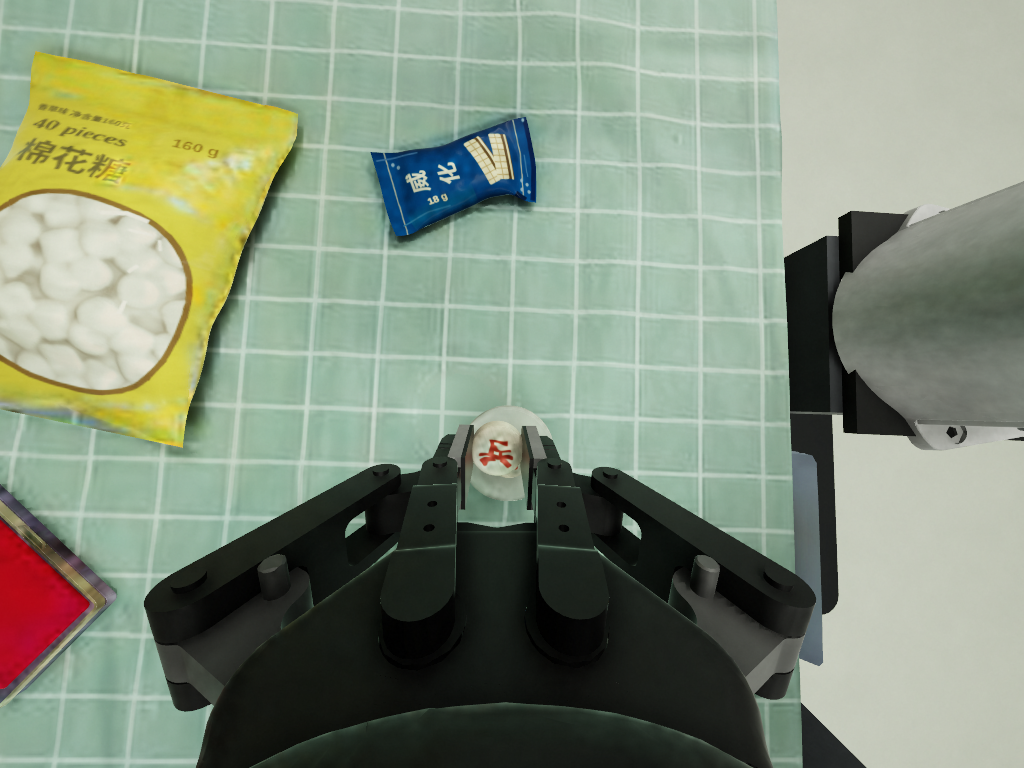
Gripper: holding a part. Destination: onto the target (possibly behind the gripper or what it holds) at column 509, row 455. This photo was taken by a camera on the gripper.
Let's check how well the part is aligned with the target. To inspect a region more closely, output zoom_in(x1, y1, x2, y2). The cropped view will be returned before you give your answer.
zoom_in(450, 400, 580, 530)
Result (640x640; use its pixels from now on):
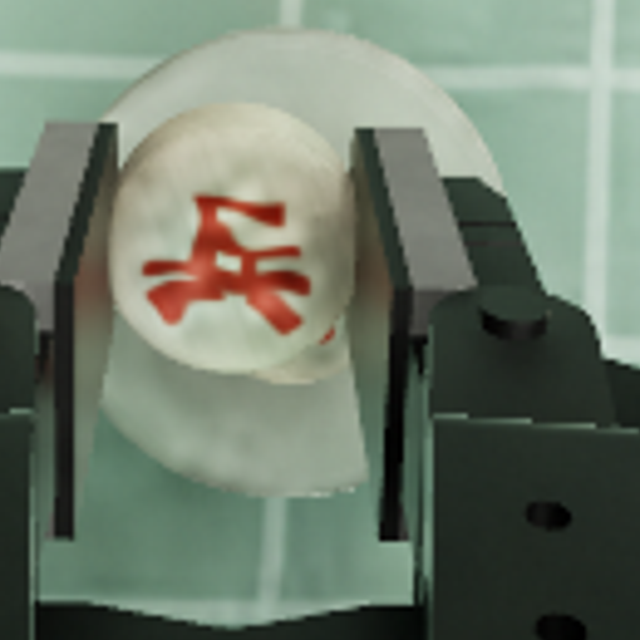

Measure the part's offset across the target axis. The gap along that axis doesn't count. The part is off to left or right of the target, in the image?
Left

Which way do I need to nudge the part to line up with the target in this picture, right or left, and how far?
Right, 6.5 mm
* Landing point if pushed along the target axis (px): (234, 196)

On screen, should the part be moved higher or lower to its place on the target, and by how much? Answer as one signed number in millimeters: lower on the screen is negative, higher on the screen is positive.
-8.5 mm

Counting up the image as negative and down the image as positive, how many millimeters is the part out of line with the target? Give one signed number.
-8.5 mm
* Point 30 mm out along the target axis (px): (302, 324)

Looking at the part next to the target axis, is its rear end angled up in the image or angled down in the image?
Down

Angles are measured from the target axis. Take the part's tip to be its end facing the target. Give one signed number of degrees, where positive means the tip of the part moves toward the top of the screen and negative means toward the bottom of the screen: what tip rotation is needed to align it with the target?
-15
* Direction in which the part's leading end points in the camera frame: [-0.04, -0.20, 0.98]
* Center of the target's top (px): (292, 273)
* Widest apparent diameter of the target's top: 224 px
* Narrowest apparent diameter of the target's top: 218 px

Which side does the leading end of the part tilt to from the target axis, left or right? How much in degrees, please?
0 degrees

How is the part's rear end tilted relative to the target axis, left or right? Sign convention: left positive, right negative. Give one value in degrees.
0
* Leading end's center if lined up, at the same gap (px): (297, 301)
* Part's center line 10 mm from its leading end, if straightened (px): (232, 228)

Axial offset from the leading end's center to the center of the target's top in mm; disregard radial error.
Unclear from nearly end-on: about 10 to 29 mm. A look from the side would settle it.
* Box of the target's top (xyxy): [181, 161, 401, 384]
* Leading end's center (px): (233, 215)
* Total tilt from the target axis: 15 degrees
